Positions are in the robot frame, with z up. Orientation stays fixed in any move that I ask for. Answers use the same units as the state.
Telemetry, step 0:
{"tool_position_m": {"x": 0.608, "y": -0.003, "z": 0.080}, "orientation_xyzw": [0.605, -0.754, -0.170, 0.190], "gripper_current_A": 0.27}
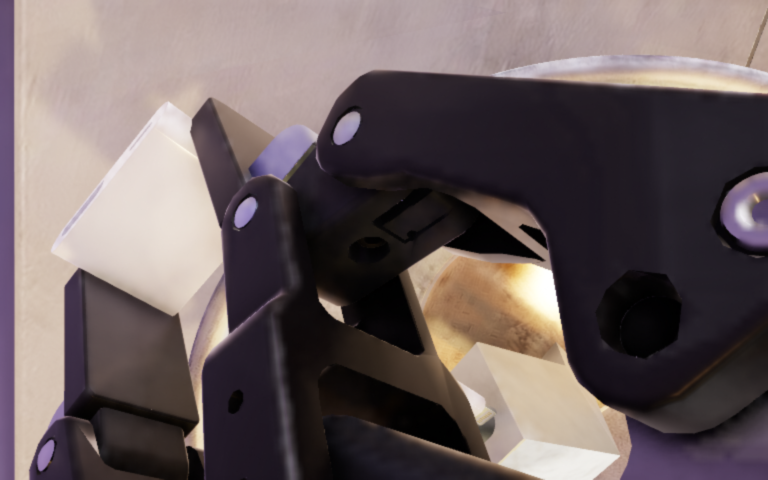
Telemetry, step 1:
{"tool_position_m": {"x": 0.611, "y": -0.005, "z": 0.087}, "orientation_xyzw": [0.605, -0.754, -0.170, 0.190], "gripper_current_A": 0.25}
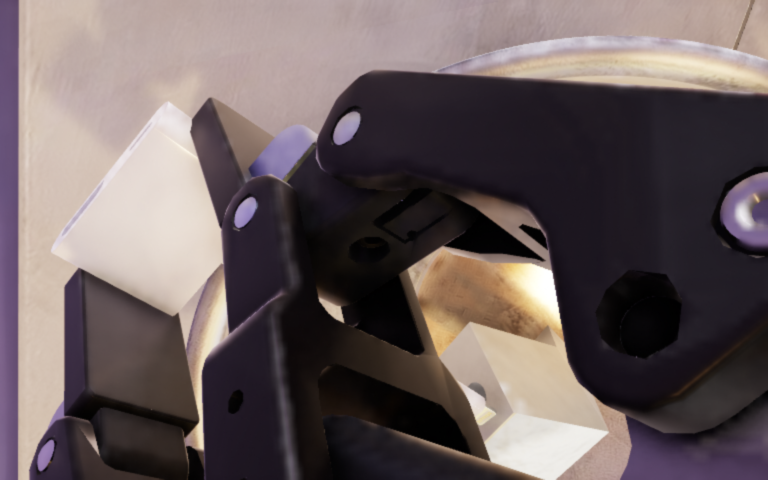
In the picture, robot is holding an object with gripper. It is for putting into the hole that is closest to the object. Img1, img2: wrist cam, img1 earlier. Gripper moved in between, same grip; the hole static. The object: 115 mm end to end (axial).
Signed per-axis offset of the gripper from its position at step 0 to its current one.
{"x": 0.003, "y": -0.002, "z": 0.007}
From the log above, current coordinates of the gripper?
{"x": 0.611, "y": -0.005, "z": 0.087}
